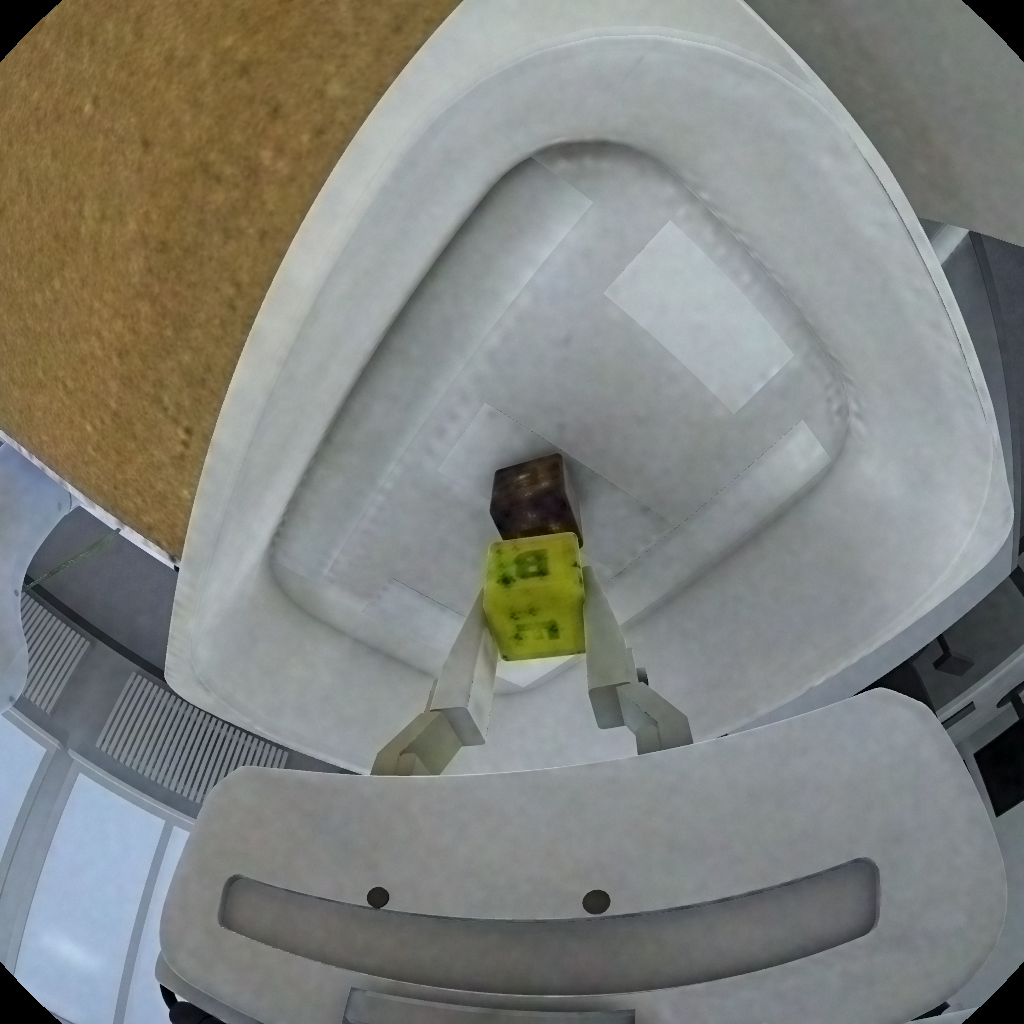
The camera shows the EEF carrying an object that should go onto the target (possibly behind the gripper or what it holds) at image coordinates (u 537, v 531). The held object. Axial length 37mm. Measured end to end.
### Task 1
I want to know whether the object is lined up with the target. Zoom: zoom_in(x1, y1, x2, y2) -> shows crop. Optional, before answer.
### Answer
zoom_in(400, 440, 660, 700)
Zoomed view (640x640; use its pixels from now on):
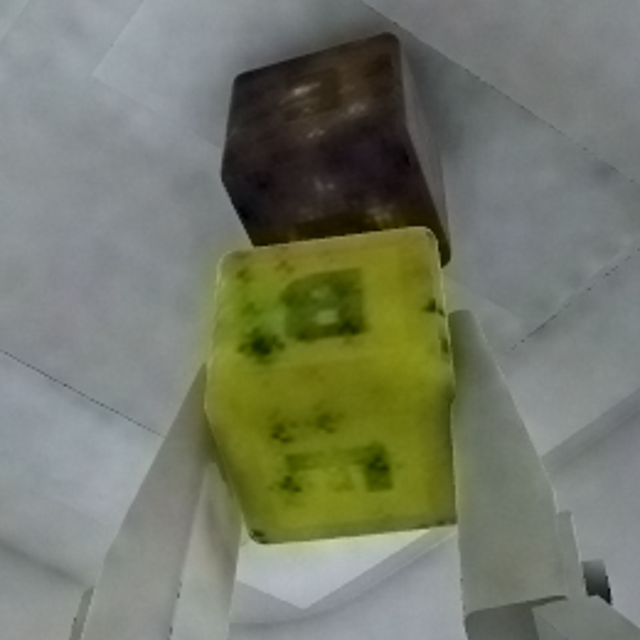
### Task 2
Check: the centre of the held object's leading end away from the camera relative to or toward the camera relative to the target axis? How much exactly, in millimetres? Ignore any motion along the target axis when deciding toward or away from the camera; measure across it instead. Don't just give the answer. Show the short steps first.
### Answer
Leading end at (340, 311), target at (339, 225)
Gap along the axis ≈ 23.1 mm
Pushed straight on, it lands at (340, 226)
Its miss has a component of 0.9 px away from the camera
Scale that way ≈ 4.05 px/mm
Offset = 0.9 / 4.05 = 0.2 mm
Answer: 0.2 mm away
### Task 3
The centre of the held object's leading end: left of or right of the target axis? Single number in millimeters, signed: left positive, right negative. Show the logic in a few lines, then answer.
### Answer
Leading end at (340, 311), target at (339, 225)
Gap along the axis ≈ 23.1 mm
Pushed straight on, it lands at (340, 226)
Its miss has a component of 1.3 px right
Scale that way ≈ 5.27 px/mm
Offset = 1.3 / 5.27 = 0.2 mm
Answer: -0.2
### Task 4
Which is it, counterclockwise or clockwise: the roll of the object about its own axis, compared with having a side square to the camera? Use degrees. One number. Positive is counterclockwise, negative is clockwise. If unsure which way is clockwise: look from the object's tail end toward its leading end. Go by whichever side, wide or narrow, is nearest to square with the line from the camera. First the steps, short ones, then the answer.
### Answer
Across its leading end, its midline runs from (239, 323) to (442, 298)
Square to the camera, that would run from (237, 313) to (442, 308)
So it's rolled about 8° counterclockwise
Answer: +8
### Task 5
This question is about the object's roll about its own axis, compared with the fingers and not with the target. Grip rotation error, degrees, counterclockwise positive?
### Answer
-6°
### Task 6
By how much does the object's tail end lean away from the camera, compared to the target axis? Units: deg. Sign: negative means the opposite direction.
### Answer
-1
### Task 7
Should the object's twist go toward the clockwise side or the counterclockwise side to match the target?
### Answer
counterclockwise
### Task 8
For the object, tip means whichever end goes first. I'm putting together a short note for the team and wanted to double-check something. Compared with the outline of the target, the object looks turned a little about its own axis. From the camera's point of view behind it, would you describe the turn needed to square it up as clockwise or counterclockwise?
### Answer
Counterclockwise
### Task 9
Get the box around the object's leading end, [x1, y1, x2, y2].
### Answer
[217, 218, 451, 392]
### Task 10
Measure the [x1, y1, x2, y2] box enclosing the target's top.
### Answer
[218, 129, 451, 310]
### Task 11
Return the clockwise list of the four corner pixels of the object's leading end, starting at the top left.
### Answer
(217, 246), (431, 218), (451, 369), (259, 392)
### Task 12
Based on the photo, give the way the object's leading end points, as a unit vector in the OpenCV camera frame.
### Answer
[0.03, -0.59, 0.81]
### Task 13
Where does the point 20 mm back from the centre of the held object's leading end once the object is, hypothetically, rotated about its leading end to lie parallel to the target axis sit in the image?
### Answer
(340, 397)
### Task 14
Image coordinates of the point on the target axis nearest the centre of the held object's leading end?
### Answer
(338, 310)
